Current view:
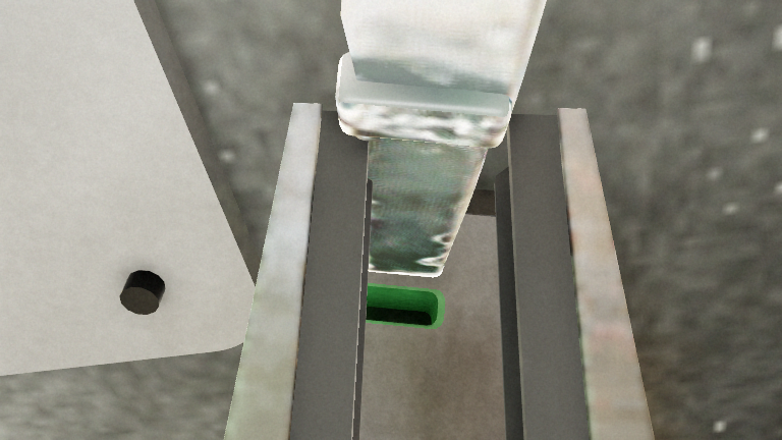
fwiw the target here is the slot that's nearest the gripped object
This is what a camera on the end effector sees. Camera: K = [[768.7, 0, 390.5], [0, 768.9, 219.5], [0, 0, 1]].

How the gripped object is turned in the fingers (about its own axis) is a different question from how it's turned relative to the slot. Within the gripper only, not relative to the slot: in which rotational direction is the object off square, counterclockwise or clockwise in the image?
Clockwise

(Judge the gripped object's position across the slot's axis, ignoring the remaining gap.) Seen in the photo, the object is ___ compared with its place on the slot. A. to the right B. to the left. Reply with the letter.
A

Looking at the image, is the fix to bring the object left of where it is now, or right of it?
The fix is to bring it left.

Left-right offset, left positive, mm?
-0.9 mm

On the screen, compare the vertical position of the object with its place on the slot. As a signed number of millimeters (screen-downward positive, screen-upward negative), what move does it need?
+6.9 mm

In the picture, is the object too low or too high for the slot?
It's too high in the picture.

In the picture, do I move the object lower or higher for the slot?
Move it lower in the picture.
